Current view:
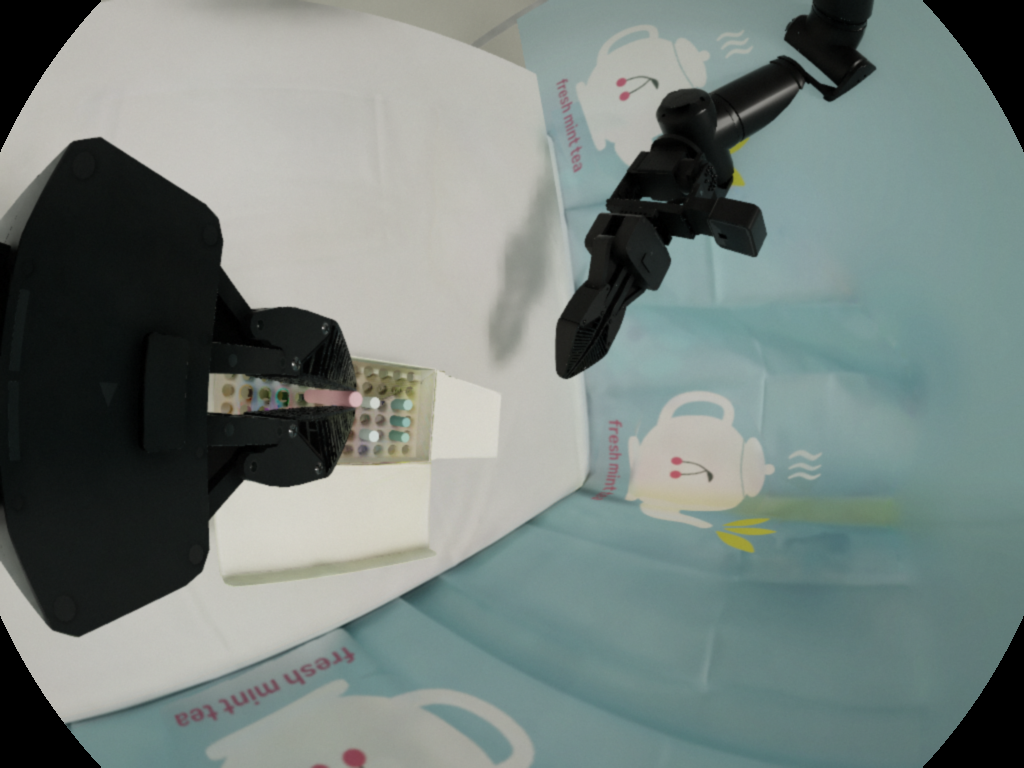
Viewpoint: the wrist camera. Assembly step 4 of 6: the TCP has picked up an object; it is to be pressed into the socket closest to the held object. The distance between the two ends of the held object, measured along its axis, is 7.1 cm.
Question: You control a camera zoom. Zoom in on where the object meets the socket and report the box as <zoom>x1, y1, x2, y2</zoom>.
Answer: <zoom>260, 340, 360, 440</zoom>
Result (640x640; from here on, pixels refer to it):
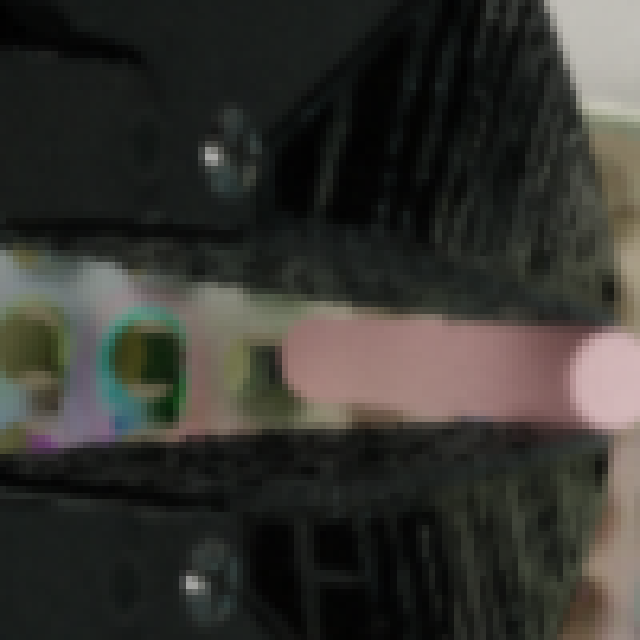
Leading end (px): [317, 358]
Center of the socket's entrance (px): [260, 369]
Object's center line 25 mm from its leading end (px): [404, 365]
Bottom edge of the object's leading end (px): [314, 401]
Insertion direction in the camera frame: [-0.74, 0.00, 0.68]

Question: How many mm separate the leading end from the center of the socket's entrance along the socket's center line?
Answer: Can't tell exactly from this far: roughly 12 to 42 mm. A closer look would help.
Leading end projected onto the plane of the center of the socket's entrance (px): [241, 351]

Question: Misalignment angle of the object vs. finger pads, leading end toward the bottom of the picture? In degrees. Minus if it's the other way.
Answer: 0

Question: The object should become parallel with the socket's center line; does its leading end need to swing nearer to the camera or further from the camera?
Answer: Further

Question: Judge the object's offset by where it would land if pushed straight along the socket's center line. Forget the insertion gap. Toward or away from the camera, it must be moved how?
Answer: Away from the camera

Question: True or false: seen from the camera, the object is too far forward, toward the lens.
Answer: True
